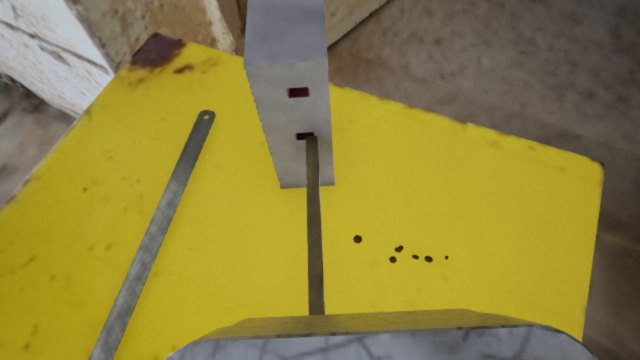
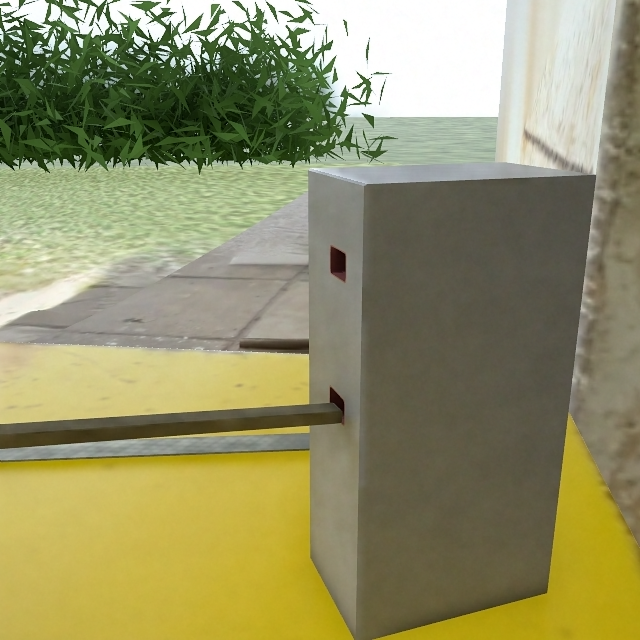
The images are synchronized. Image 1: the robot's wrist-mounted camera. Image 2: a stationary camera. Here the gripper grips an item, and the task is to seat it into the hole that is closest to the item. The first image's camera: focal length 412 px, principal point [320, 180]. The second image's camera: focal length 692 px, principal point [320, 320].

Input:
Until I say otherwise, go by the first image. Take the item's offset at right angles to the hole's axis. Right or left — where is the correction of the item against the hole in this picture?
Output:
Left
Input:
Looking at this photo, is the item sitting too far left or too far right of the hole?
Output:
It's sitting too far right.
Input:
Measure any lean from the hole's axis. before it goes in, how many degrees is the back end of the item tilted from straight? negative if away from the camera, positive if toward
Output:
+5°
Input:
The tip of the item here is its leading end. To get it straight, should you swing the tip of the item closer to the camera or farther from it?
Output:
closer
